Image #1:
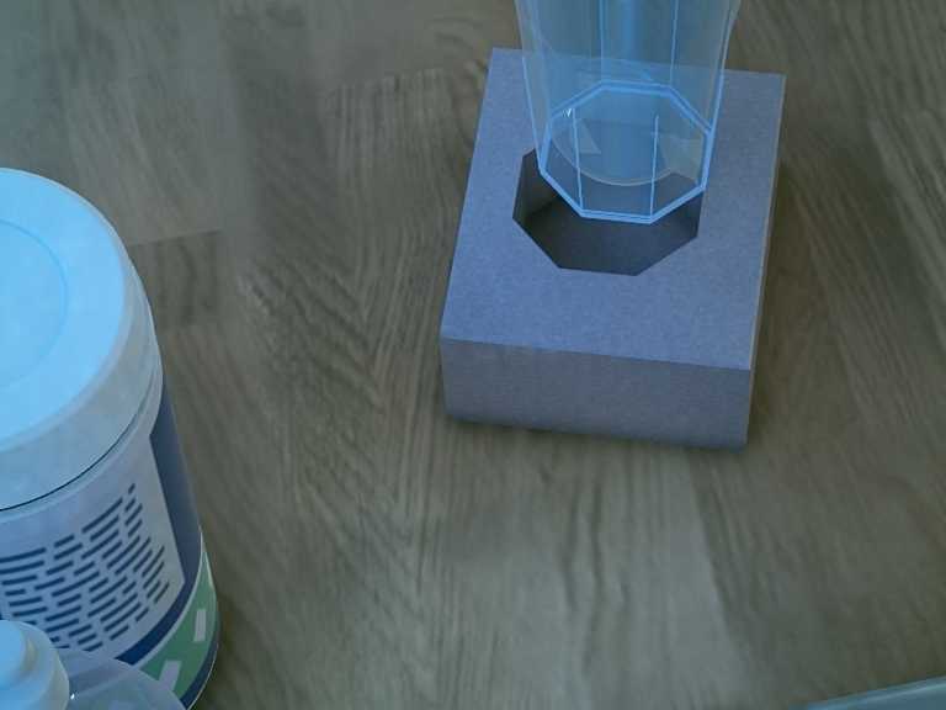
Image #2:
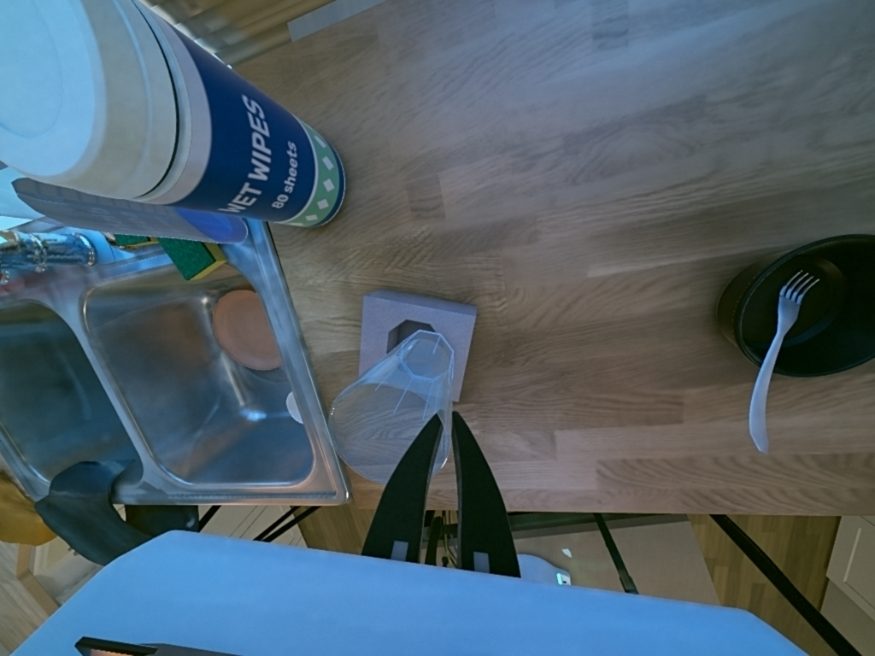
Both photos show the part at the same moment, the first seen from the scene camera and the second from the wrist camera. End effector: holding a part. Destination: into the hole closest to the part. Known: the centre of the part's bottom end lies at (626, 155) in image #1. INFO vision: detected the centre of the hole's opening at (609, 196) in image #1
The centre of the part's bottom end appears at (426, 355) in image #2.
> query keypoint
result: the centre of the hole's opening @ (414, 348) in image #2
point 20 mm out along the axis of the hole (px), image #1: (609, 161)
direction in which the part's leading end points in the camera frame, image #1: [0.03, 0.55, 0.83]
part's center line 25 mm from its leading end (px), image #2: (422, 365)
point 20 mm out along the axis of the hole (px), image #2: (409, 355)
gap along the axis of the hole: 3.0 mm
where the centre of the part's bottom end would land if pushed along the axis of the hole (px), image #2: (427, 354)
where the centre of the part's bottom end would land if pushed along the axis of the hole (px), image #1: (626, 160)

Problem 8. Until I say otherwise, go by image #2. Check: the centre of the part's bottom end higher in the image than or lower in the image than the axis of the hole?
lower

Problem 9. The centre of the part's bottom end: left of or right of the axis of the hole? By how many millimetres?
14.9 mm right

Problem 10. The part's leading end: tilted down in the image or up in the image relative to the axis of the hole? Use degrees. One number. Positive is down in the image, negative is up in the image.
0

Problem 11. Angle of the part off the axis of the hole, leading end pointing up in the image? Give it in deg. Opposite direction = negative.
0

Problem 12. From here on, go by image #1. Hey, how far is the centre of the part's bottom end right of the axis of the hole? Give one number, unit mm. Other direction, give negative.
6.0

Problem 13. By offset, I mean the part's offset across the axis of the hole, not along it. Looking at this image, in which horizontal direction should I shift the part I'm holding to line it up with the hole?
To the left.
